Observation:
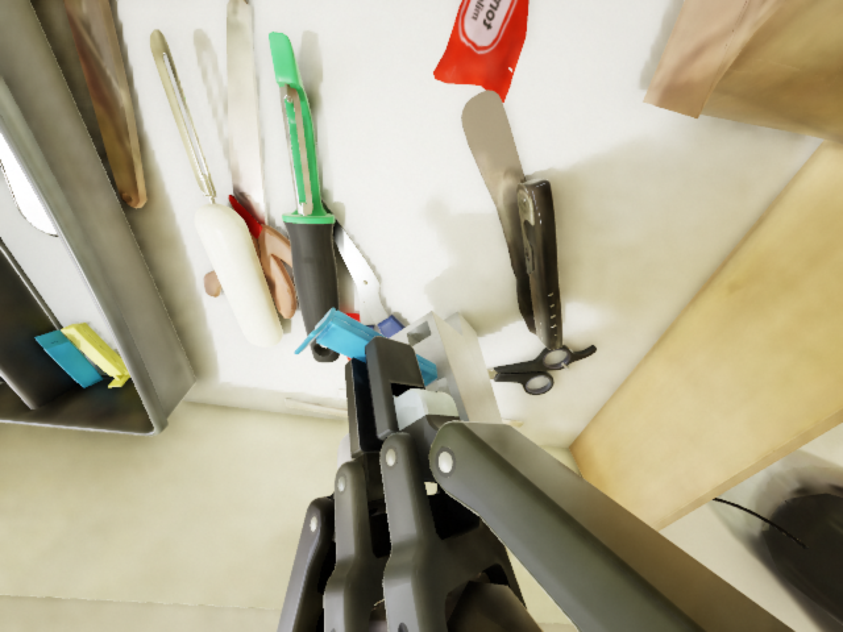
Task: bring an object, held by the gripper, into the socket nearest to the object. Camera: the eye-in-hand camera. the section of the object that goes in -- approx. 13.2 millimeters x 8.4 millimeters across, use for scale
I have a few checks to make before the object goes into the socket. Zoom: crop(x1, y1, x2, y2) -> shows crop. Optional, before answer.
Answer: crop(330, 300, 470, 440)
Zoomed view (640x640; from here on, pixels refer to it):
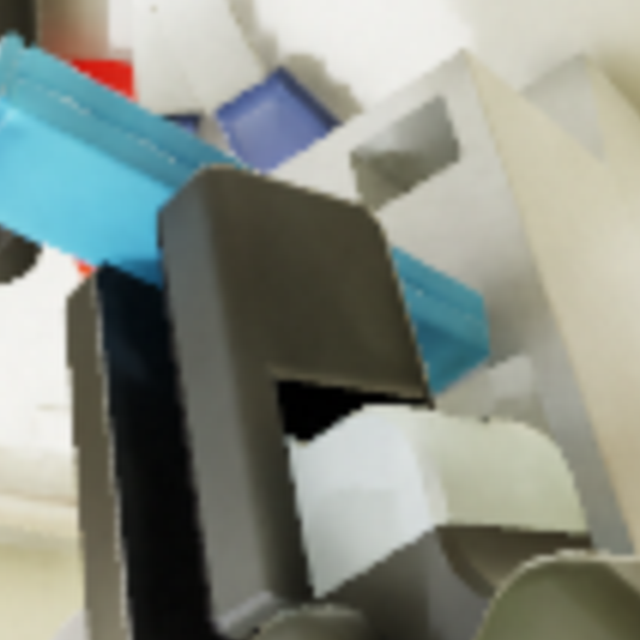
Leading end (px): [447, 354]
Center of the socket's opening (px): [479, 428]
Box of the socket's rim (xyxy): [409, 350, 556, 507]
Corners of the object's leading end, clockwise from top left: [402, 352], [485, 292], [496, 356], [408, 416]
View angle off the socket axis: 34°
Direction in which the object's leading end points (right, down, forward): [0.73, 0.48, 0.49]
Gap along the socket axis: 4.8 mm
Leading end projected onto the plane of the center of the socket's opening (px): [471, 366]
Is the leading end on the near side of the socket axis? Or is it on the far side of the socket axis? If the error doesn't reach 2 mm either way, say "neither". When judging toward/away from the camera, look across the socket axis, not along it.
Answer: Far side
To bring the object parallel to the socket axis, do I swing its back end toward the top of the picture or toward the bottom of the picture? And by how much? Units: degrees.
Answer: 1° down
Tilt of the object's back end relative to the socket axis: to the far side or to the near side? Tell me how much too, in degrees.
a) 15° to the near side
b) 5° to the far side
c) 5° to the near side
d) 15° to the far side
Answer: d
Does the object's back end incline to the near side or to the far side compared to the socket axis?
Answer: Far side
